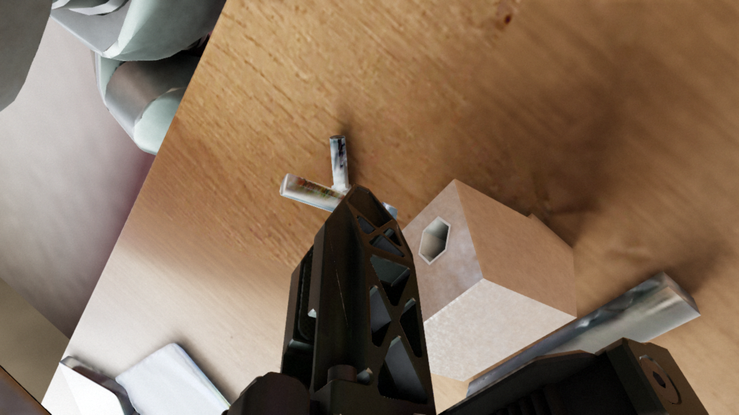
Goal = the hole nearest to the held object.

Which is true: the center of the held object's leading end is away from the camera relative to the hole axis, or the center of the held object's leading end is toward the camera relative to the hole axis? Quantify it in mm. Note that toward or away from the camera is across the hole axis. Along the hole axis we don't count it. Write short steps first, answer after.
Leading end at x=389, y=219, hole at x=433, y=240
Gap along the axis ≈ 19.8 mm
Pushed straight in, it lands at x=431, y=238
Its miss has a component of 2.8 px away from the camera
Scale that way ≈ 1.49 px/mm
Offset = 2.8 / 1.49 = 1.9 mm
Final answer: Away, 1.9 mm
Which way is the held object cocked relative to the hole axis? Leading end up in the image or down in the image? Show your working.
Leading end at x=389, y=219
30 mm back along its center line: x=314, y=194
If it were straight, that would be at x=315, y=187
The difference has a component of 6.4 px down in the image
At about 3.04 px/mm, that's 6.4 / 3.04 = 2.1 mm
Its tail end leans asin(2.1 / 30) = 4° that way, so its leading end points up in the image
Final answer: Up
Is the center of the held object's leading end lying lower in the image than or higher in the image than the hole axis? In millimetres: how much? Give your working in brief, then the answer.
Leading end at x=389, y=219, hole at x=433, y=240
Gap along the axis ≈ 19.8 mm
Pushed straight in, it lands at x=431, y=238
Its miss has a component of 0.1 px up in the image
Scale that way ≈ 2.64 px/mm
Offset = 0.1 / 2.64 = 0.0 mm
Final answer: 0.0 mm
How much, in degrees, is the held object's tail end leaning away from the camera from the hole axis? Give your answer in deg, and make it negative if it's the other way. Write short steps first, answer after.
Leading end at x=389, y=219
30 mm back along its center line: x=314, y=194
If it were straight, that would be at x=315, y=187
The difference has a component of 2.1 px toward the camera
At about 0.84 px/mm, that's 2.1 / 0.84 = 2.5 mm
Its tail end leans asin(2.5 / 30) = 5° that way, so its leading end points away from the camera
Final answer: -5
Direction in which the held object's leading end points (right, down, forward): [0.83, 0.29, 0.48]
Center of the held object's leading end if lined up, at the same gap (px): x=391, y=221
